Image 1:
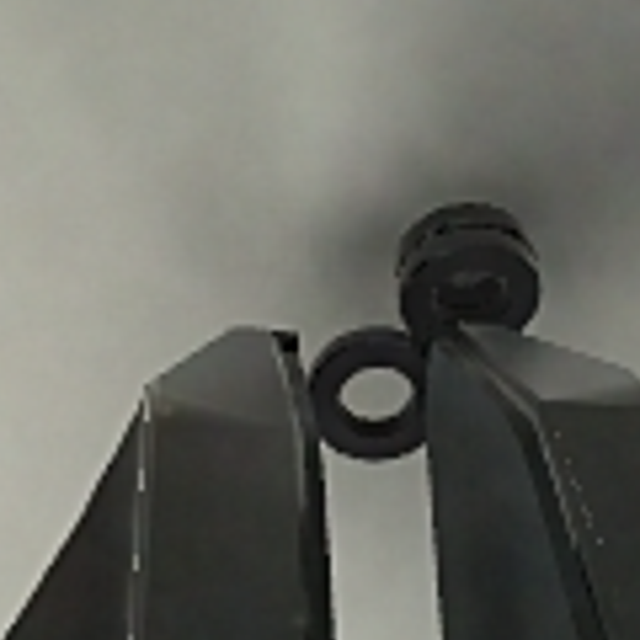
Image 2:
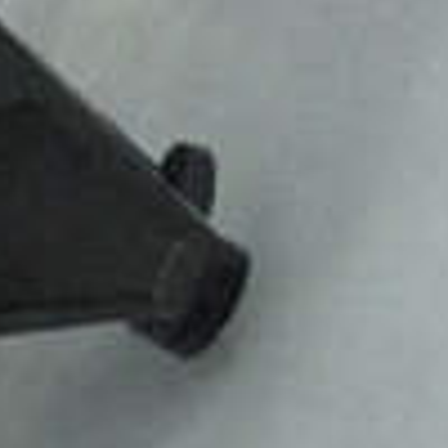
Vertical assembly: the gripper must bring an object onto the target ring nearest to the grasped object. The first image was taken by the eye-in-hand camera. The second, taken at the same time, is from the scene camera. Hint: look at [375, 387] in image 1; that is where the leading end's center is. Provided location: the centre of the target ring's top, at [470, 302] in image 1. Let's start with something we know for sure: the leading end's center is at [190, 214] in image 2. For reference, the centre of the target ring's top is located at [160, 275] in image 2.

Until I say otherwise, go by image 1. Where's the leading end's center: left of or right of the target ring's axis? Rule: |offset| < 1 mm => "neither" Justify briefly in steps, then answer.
Leading end at [375, 387], target ring at [470, 302]
Gap along the axis ≈ 2.3 mm
Pushed straight on, it lands at [372, 363]
Its miss has a component of 106.6 px left
Scale that way ≈ 14.98 px/mm
Offset = 106.6 / 14.98 = 7.1 mm
Answer: left
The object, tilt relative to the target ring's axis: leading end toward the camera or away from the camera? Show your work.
If it were straight, the object would be seen about 43° from end-on
It's seen about 30° from end-on
Its back end leans 43 - 30 = 13° toward the camera, so its leading end points away from the camera
Answer: away
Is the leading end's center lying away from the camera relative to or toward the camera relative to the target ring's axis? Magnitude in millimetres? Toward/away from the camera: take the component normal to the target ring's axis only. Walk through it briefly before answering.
Image 1: leading end at [375, 387], target ring at [470, 302]
Image 2: leading end at [190, 214], target ring at [160, 275]
Let g be the gap along the axis, d the offset away from image 1's camera, and s the offset to the right in image 1
s ≈ -7.1 mm
In image 1 it looks 4.4 mm out along the axis: 0.66 g + 0.75 d + 0.04 s = 4.4
In image 2 it looks 0.3 mm out along the axis: 0.96 g + 0.02 d + 0.28 s = 0.3
Solving: g = 2.3 mm, d = 4.2 mm
Answer: away, 4.2 mm
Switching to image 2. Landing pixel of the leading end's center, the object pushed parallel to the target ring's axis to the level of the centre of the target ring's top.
[219, 230]
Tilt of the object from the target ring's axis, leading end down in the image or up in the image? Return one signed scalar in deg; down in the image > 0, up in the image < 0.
-14
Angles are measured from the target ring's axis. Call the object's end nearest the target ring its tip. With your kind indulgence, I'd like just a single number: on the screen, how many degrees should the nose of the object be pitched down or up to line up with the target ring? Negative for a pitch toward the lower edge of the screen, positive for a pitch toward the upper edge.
-14°
